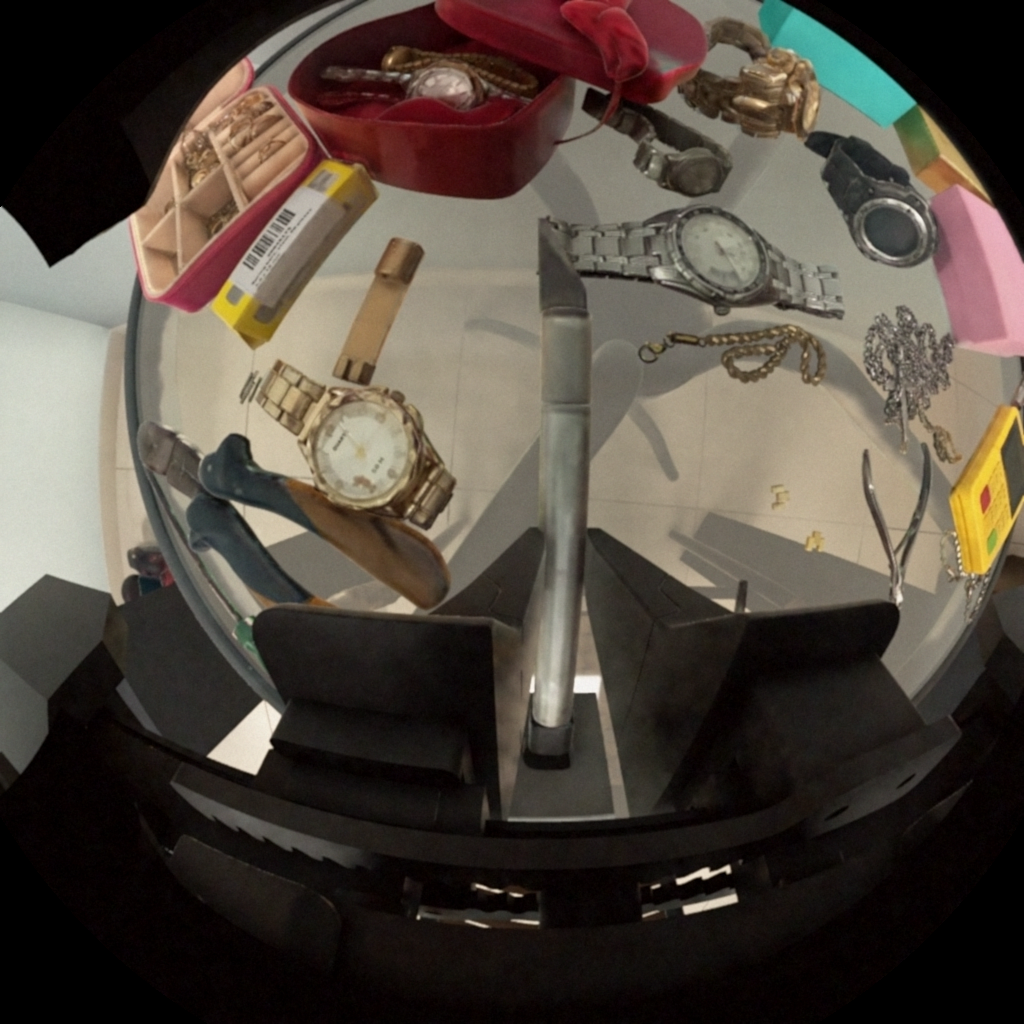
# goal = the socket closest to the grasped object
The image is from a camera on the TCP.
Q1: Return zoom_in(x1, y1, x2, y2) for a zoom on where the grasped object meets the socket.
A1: zoom_in(450, 600, 670, 820)
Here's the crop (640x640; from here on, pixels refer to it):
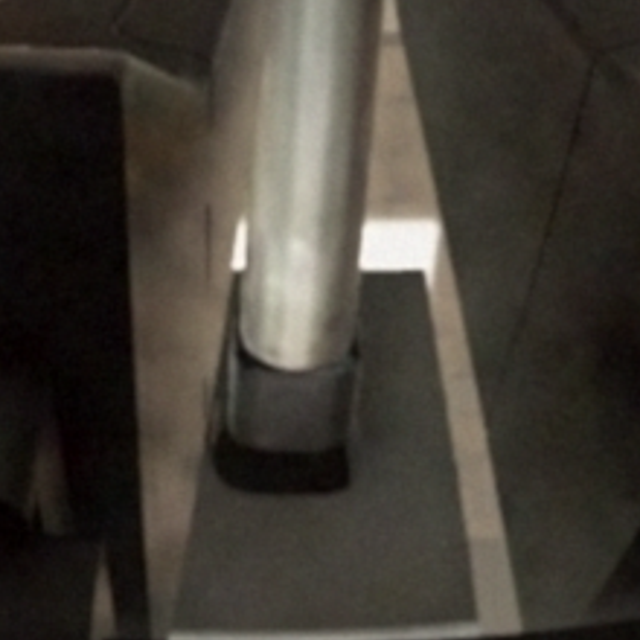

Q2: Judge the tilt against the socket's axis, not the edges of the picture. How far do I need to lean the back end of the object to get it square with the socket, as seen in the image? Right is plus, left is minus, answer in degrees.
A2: 3°

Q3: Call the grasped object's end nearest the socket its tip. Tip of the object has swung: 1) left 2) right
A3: 2

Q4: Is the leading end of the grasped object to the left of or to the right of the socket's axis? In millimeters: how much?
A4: 0 mm

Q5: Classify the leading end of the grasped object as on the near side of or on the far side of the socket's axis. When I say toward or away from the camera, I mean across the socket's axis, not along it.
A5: Far side

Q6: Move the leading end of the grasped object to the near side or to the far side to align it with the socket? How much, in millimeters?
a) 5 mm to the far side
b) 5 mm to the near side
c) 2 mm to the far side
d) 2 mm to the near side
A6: d

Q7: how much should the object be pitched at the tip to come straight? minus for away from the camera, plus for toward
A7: -10°

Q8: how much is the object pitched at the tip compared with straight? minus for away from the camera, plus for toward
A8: +10°
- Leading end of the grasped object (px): (290, 415)
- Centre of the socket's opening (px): (286, 436)
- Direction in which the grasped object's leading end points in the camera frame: [0.00, 0.97, 0.25]
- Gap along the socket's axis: 2 mm
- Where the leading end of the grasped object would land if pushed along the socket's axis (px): (288, 423)
